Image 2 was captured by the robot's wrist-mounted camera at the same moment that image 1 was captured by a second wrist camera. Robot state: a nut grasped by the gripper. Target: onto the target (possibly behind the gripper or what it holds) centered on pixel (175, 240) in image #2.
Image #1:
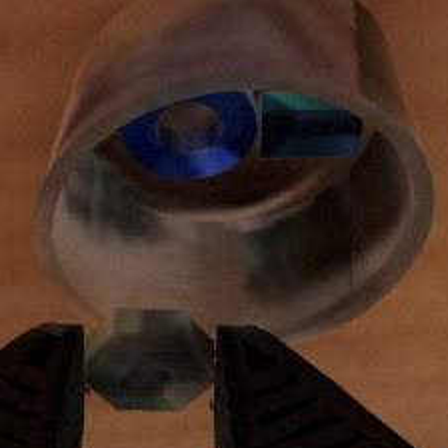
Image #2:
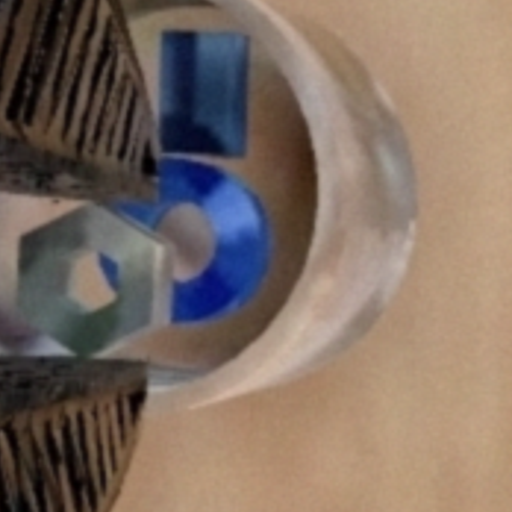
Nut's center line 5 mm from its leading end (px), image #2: (85, 279)
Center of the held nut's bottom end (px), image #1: (149, 340)
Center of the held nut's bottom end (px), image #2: (106, 280)
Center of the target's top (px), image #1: (189, 129)
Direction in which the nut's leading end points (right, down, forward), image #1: [0.04, -0.71, 0.71]
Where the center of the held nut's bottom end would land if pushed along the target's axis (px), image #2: (226, 291)
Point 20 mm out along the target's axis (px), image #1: (194, 256)
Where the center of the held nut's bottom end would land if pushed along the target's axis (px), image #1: (149, 164)
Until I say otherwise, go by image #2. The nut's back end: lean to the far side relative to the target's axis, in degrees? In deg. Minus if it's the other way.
-5
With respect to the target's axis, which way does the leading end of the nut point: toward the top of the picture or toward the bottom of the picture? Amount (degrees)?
1 degree up
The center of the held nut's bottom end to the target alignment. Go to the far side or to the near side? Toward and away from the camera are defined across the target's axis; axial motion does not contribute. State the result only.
Far side
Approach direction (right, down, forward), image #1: [0.02, -0.64, 0.77]
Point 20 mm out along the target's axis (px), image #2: (83, 227)
